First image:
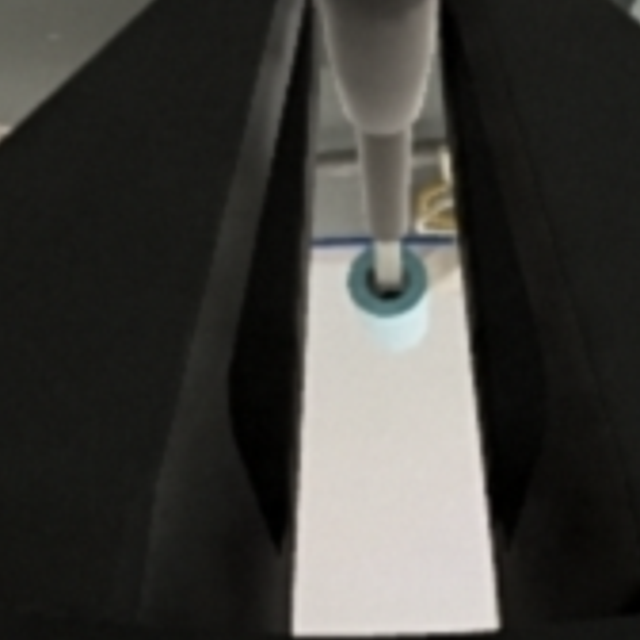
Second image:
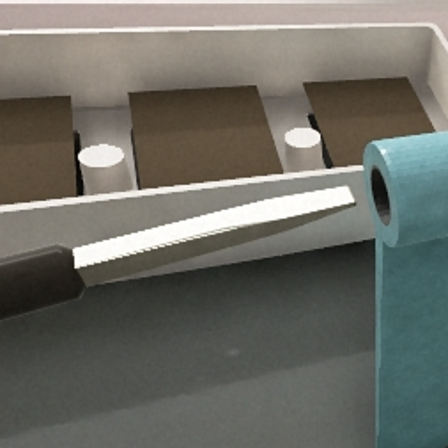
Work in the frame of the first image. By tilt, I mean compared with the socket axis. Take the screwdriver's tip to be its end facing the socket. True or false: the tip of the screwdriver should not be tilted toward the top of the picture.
False

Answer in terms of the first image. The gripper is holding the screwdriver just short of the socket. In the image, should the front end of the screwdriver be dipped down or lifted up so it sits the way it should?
up
